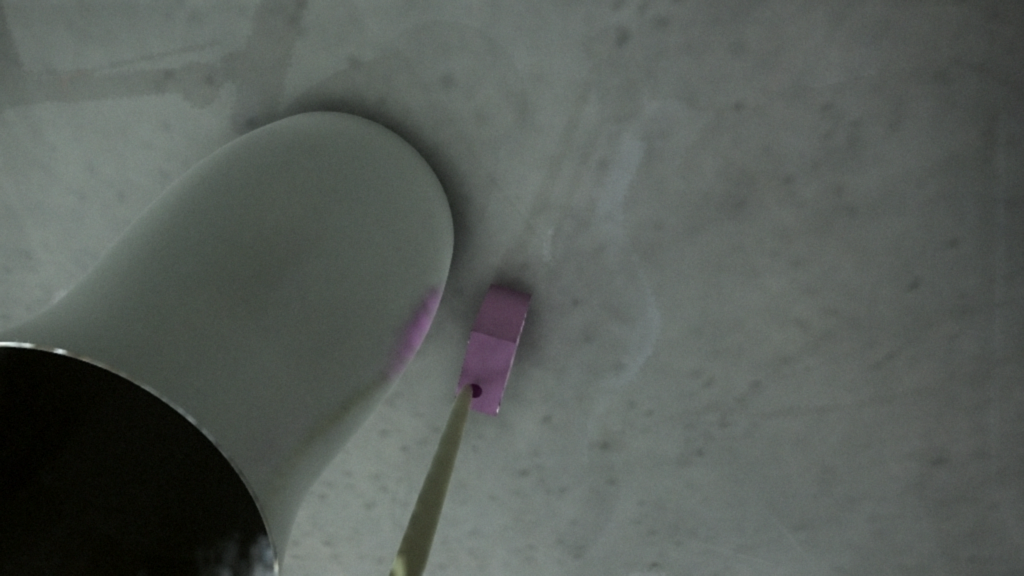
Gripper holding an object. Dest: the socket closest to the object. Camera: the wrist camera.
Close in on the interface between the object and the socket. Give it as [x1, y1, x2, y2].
[420, 350, 520, 450]
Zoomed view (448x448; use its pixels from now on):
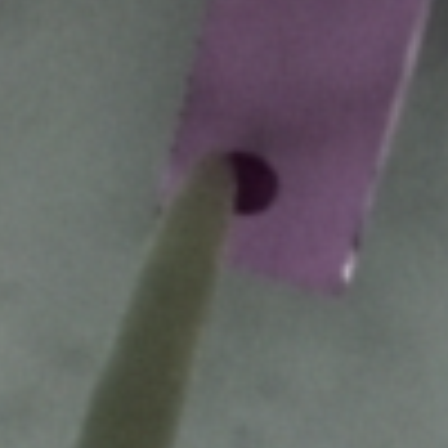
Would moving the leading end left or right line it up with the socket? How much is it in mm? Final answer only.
right, 2.3 mm
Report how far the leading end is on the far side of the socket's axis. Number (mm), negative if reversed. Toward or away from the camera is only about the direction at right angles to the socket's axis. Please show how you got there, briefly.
Leading end at (215, 163), socket at (242, 183)
Gap along the axis ≈ 1.9 mm
Pushed straight in, it lands at (221, 149)
Its miss has a component of 24.3 px toward the camera
Scale that way ≈ 11.63 px/mm
Offset = 24.3 / 11.63 = 2.1 mm
Answer: -2.1
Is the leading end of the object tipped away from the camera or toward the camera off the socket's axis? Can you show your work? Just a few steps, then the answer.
If it were straight, the object would be seen about 34° from end-on
It's seen about 17° from end-on
Its rear end leans 34 - 17 = 17° toward the camera, so its leading end points away from the camera
Answer: away
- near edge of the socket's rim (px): (253, 154)
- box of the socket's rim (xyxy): [206, 151, 278, 214]
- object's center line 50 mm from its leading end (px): (137, 402)
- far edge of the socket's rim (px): (231, 212)
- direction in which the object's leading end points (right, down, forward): [0.05, -0.18, 0.98]
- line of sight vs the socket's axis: 34 degrees
